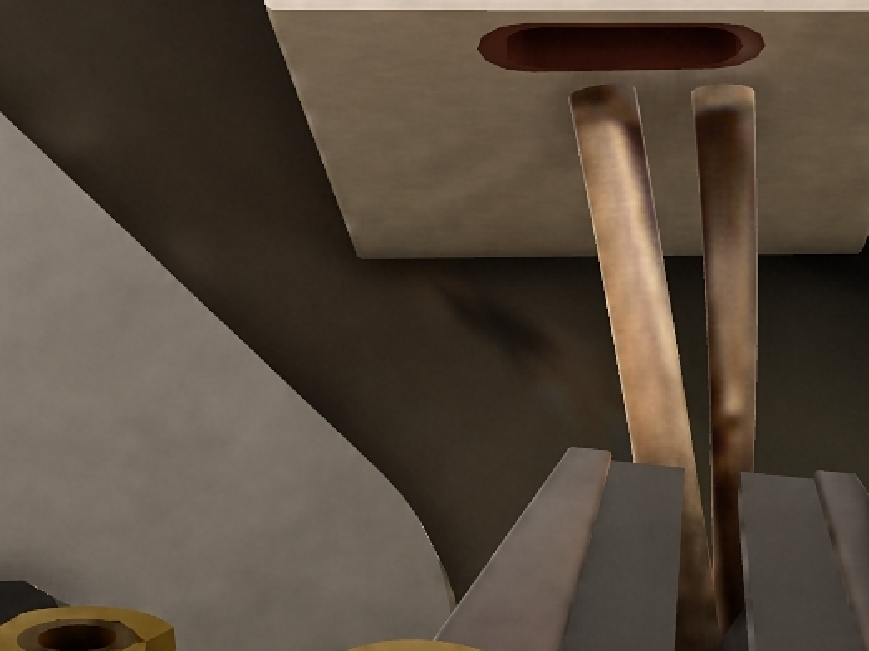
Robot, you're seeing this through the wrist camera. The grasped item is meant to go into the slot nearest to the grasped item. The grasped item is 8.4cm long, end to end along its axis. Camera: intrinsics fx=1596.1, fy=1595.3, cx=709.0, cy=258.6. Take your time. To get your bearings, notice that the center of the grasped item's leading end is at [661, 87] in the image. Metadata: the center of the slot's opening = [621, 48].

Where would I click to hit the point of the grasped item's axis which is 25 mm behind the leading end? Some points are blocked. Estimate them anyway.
[681, 280]
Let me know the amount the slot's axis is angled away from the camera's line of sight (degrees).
61
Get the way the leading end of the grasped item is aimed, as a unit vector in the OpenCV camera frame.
[-0.10, -0.91, 0.40]
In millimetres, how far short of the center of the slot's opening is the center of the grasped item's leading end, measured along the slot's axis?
1.6 mm
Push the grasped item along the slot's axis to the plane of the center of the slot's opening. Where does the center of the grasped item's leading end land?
[660, 75]
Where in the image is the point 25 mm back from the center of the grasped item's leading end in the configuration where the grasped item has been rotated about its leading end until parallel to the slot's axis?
[667, 284]
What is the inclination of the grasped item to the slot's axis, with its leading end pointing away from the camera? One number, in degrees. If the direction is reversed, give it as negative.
2
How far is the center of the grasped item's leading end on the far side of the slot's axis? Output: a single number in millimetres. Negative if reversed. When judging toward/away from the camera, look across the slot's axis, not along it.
6.9
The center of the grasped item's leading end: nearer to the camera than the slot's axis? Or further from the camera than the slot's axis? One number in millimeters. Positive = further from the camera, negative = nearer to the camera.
6.9
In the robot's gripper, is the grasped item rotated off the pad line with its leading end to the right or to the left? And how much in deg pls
11 deg left
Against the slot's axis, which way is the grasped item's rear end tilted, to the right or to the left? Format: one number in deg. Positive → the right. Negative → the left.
4
